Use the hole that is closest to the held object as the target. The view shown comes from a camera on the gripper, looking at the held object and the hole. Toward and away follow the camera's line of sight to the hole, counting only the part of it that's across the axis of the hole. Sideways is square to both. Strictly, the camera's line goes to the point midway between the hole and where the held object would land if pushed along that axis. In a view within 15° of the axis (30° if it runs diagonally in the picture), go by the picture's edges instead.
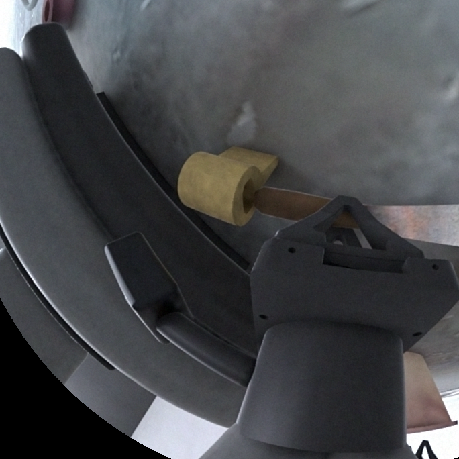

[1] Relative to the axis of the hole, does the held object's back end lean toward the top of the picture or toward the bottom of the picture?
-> up
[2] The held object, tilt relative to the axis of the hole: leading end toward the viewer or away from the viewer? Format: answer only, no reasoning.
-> toward
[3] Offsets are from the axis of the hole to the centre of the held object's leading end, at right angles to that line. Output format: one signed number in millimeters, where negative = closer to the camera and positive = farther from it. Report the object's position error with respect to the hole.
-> 12.2
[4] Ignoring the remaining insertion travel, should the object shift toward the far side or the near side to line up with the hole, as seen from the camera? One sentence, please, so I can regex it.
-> It should shift toward the near side.
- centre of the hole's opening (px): (248, 196)
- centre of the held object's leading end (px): (255, 198)
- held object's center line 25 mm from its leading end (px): (288, 205)
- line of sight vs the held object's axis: 73.6 degrees
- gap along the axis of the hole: 0.08 cm
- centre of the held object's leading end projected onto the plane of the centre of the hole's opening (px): (254, 198)
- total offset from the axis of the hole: 1.22 cm
